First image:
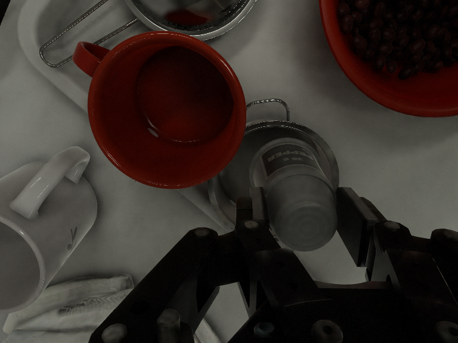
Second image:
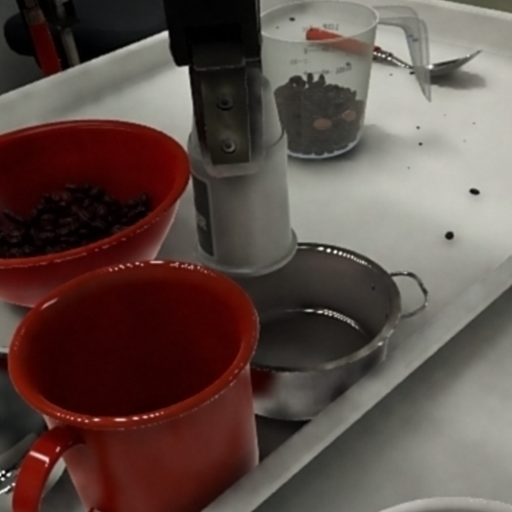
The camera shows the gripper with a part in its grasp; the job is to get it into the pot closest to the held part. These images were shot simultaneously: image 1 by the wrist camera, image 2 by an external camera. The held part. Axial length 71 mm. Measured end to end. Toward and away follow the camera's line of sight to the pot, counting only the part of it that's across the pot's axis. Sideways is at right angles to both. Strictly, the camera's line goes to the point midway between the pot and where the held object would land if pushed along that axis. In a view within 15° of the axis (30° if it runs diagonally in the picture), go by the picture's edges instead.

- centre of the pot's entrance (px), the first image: (273, 185)
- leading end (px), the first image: (284, 171)
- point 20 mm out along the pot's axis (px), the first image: (276, 196)
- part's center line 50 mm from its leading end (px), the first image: (298, 206)
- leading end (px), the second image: (245, 247)
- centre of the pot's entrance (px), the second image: (294, 300)
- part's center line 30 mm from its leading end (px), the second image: (240, 184)
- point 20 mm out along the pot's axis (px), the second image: (293, 264)
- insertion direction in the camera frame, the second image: [0.08, 0.67, 0.74]
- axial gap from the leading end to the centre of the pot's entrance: 28 mm
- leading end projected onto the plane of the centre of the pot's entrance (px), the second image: (250, 298)
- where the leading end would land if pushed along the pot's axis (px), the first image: (279, 158)
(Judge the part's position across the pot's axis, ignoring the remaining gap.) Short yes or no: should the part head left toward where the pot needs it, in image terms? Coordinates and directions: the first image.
Yes
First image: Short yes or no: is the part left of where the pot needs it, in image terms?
No
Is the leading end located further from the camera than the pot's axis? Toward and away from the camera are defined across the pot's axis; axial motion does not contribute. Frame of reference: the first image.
no
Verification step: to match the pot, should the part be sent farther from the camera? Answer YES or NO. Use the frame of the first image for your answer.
YES
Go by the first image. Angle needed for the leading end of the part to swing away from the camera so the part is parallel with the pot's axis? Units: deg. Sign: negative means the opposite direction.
0
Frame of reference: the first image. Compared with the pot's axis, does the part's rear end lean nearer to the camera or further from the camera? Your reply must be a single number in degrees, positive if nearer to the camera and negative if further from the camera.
0
